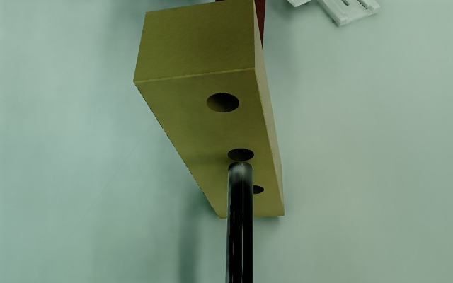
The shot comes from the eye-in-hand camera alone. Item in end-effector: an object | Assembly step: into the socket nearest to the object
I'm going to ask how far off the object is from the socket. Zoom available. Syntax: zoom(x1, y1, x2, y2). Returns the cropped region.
zoom(170, 110, 280, 220)
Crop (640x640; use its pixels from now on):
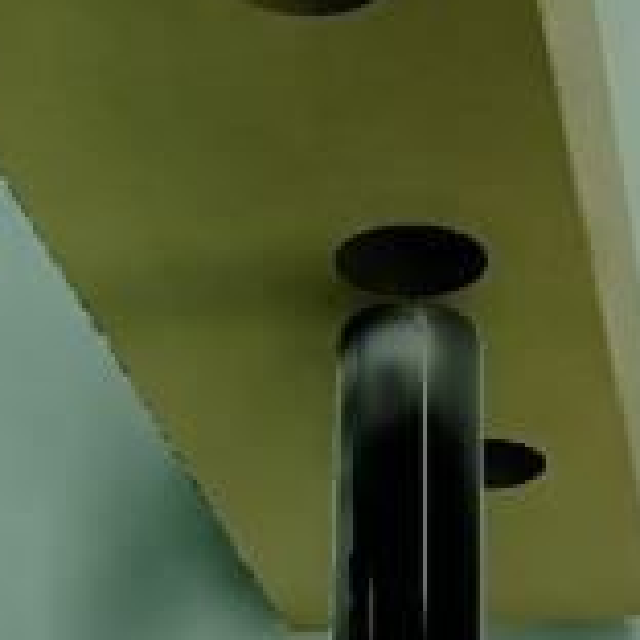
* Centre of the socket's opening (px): [410, 262]
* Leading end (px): [410, 320]
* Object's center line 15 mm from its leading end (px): [407, 509]
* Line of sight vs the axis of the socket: 61.4 degrees
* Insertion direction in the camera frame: [0.02, -0.86, 0.51]
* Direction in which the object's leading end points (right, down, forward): [0.03, -0.90, 0.43]
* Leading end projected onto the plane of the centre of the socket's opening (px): [410, 272]

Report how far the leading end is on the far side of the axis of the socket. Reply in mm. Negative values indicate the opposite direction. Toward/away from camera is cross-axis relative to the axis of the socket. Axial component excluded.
2

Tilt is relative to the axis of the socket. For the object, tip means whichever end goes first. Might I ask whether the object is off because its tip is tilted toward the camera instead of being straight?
Yes

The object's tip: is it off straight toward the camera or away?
Toward, by 5.2°.
